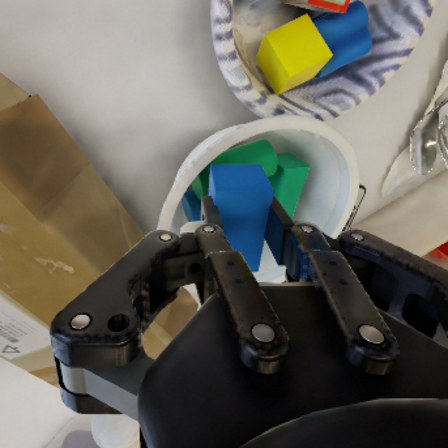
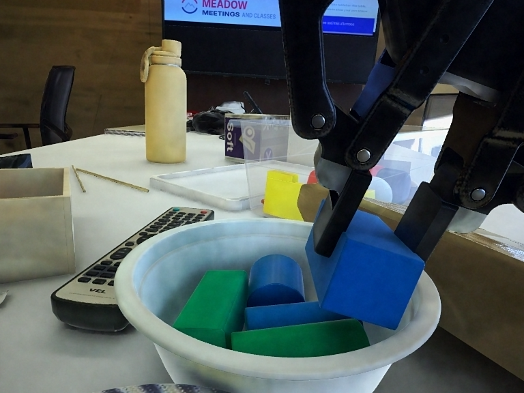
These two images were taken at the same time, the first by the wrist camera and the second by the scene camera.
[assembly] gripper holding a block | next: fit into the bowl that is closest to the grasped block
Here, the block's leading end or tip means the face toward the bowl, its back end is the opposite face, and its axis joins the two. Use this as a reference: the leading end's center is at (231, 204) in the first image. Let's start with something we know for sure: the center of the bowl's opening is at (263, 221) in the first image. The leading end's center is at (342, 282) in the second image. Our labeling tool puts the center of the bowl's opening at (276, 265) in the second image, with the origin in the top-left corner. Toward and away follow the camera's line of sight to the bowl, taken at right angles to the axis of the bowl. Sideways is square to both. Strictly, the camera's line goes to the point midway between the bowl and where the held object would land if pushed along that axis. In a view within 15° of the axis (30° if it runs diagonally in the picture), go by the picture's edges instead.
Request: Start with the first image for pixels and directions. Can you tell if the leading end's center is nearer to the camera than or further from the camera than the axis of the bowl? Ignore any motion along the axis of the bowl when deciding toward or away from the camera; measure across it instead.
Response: nearer
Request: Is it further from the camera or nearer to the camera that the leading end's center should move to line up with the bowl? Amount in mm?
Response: further, 35 mm
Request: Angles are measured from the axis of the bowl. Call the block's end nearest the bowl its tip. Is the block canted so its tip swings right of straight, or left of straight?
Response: Right
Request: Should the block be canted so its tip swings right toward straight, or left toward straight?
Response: Left
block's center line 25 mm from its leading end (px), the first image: (237, 231)
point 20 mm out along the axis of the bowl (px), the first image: (278, 240)
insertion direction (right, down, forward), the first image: [-0.27, -0.49, 0.83]
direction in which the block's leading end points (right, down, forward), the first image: [-0.02, -0.51, 0.86]
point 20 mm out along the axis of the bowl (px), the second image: (279, 228)
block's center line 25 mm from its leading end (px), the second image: (362, 232)
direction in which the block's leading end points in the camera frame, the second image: [-0.30, 0.93, 0.23]
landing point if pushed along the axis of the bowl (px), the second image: (341, 291)
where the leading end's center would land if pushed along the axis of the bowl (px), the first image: (228, 200)
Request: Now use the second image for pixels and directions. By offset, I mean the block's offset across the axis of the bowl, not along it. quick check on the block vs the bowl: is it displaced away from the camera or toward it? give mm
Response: toward the camera, 19 mm
